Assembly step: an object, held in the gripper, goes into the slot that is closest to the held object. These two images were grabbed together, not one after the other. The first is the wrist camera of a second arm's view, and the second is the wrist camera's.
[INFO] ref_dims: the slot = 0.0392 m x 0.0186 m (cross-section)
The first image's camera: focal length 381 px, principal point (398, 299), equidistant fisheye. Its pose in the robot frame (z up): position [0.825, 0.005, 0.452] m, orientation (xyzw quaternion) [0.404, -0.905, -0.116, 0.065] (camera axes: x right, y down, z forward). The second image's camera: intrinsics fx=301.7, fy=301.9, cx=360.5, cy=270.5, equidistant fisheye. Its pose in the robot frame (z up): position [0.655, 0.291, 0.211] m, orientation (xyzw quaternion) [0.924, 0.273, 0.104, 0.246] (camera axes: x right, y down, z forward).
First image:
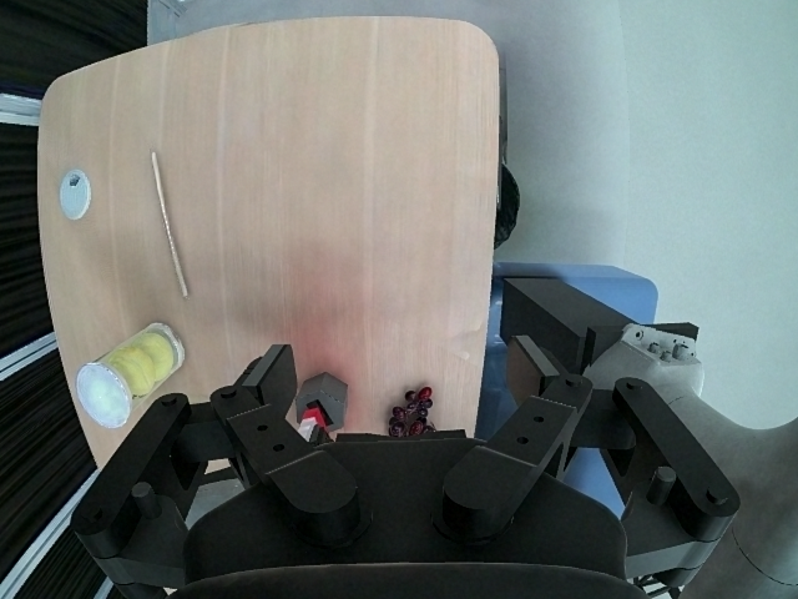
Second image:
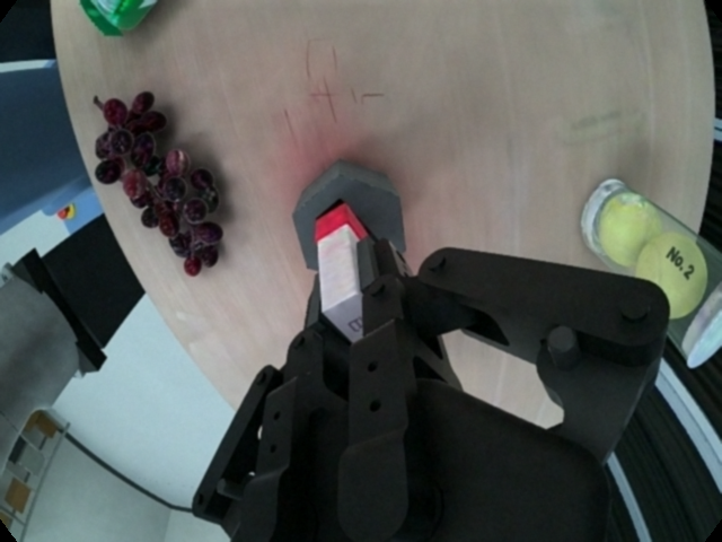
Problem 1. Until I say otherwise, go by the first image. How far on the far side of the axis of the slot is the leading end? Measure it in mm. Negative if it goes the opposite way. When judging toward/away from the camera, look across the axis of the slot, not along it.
+3
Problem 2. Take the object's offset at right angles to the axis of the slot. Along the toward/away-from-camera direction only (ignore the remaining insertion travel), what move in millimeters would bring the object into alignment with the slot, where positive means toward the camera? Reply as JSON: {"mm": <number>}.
{"mm": 3}
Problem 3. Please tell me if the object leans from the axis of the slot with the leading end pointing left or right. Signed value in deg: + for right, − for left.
+2.8
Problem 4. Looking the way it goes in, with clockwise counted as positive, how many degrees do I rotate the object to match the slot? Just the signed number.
-8.1
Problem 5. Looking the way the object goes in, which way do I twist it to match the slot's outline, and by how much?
Counterclockwise, 8.1°
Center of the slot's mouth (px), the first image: (319, 414)
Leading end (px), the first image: (317, 422)
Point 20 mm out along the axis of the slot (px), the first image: (317, 422)
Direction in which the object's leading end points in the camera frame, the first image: [0.00, -0.20, 0.98]
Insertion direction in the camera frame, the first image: [-0.02, -0.26, 0.96]
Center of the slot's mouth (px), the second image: (350, 233)
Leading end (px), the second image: (351, 239)
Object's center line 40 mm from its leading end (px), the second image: (358, 287)
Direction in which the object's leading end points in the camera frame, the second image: [-0.10, -0.56, 0.82]
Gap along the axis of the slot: 15 mm
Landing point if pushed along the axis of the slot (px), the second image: (350, 228)
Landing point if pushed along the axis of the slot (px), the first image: (319, 416)
